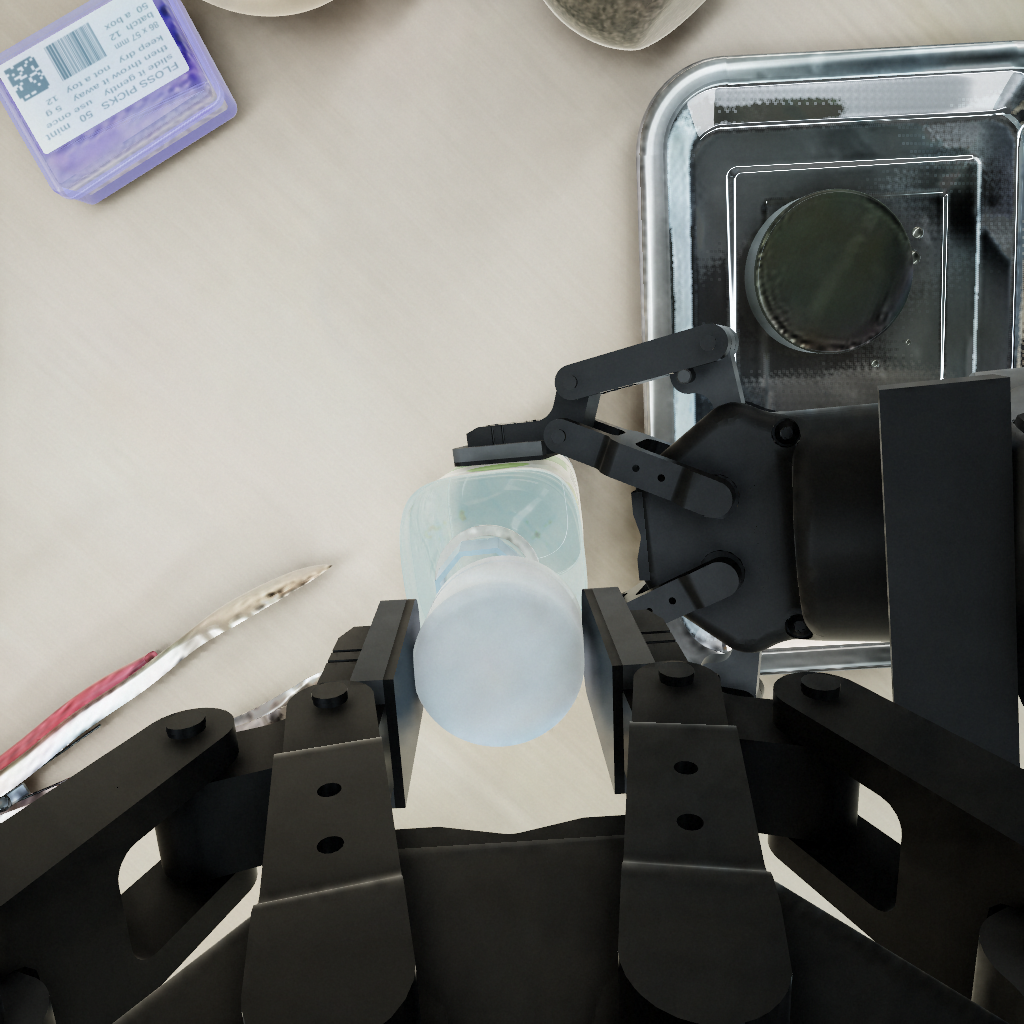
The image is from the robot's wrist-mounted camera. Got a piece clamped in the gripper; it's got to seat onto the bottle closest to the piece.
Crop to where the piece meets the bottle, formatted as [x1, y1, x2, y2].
[290, 400, 670, 780]
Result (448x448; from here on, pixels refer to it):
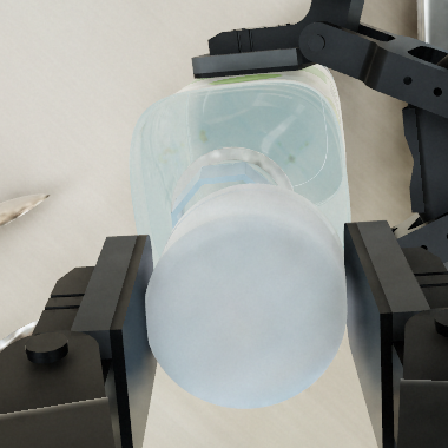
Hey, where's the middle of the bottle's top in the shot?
(228, 230)
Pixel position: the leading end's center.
(253, 272)
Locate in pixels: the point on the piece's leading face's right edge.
(346, 271)
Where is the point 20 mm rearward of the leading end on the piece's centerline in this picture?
(256, 315)
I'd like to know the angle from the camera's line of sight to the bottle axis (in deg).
14°
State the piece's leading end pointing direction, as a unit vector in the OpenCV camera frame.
[-0.03, -0.18, 0.98]
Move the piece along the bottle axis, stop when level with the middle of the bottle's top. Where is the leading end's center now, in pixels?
(251, 201)
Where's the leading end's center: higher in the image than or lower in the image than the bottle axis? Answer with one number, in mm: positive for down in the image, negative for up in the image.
-7
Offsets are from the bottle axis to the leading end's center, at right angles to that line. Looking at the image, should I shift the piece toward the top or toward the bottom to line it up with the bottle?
Shift it toward the bottom of the image.
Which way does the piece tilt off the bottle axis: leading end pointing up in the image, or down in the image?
Up
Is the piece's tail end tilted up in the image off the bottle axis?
No
